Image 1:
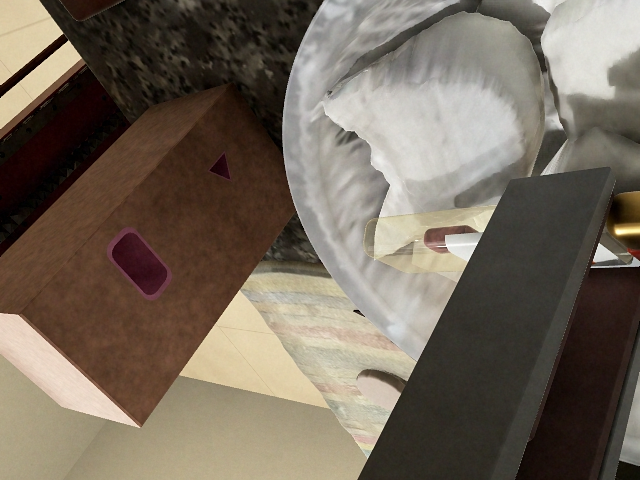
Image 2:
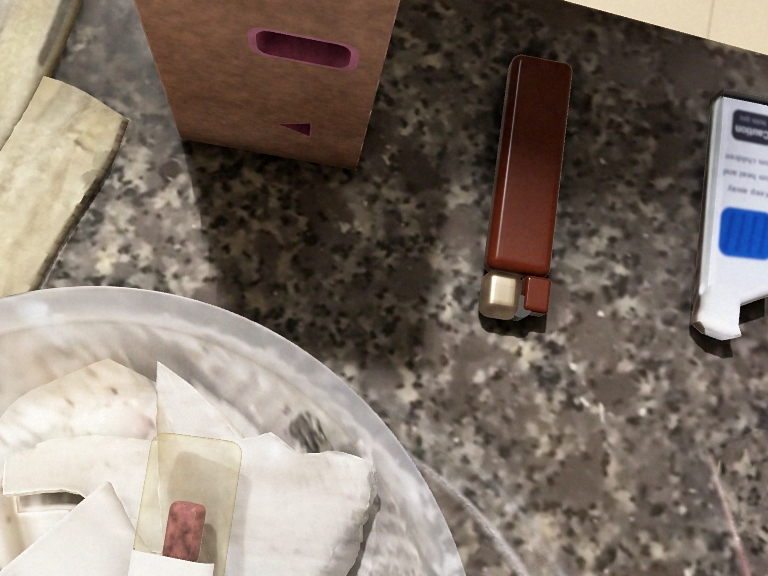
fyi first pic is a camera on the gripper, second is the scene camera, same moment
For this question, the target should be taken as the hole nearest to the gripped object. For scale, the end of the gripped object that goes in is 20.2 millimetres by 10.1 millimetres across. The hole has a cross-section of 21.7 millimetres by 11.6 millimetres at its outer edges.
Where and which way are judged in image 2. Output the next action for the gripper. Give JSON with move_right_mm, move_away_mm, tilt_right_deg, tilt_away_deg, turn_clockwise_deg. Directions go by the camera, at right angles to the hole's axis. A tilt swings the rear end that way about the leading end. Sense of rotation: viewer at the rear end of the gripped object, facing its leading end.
{"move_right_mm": 7.2, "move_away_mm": -13.3, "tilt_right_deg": -2, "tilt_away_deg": -1, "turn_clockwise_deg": 28}
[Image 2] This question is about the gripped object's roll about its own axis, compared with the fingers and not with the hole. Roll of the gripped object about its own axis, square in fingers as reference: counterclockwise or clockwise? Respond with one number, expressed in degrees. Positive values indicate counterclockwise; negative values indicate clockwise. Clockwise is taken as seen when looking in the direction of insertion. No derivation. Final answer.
+27
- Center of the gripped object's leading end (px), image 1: (384, 246)
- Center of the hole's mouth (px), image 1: (140, 264)
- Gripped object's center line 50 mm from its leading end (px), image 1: (575, 232)
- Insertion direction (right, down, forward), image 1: [-0.73, 0.03, 0.68]
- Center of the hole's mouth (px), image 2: (303, 49)
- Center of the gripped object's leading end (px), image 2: (198, 436)
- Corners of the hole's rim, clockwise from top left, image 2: (255, 28), (352, 47), (348, 69), (256, 52)
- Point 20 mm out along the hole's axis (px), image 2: (288, 132)
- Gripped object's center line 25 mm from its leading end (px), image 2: (179, 553)
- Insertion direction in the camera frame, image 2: [0.15, -0.97, 0.20]
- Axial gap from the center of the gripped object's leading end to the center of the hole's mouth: 89 mm
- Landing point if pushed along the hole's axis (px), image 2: (268, 67)
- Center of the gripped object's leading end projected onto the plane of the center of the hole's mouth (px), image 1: (178, 253)
